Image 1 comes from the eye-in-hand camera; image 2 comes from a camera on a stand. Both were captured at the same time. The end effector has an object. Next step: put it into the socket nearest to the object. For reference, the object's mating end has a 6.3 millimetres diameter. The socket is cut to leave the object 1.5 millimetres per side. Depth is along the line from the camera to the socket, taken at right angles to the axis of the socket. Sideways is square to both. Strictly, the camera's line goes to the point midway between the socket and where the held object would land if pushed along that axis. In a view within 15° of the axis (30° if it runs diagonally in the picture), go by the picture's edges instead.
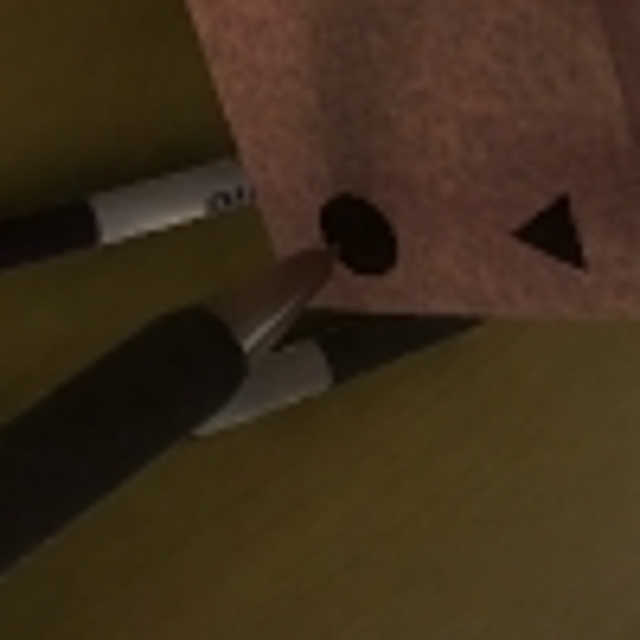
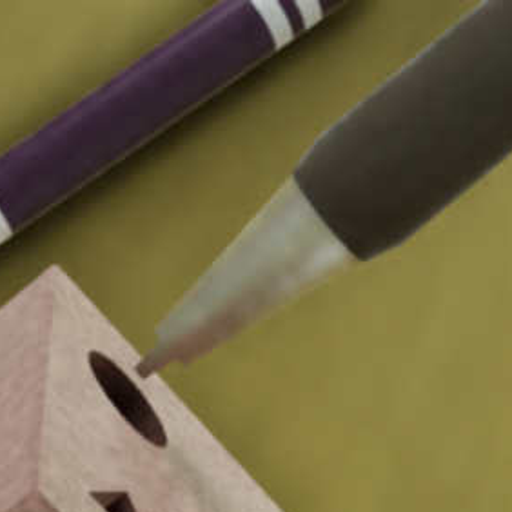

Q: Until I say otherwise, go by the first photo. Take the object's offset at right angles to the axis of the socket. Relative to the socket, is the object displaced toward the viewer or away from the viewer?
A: Away from the viewer
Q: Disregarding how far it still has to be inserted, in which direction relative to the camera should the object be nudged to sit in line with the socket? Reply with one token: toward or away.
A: toward
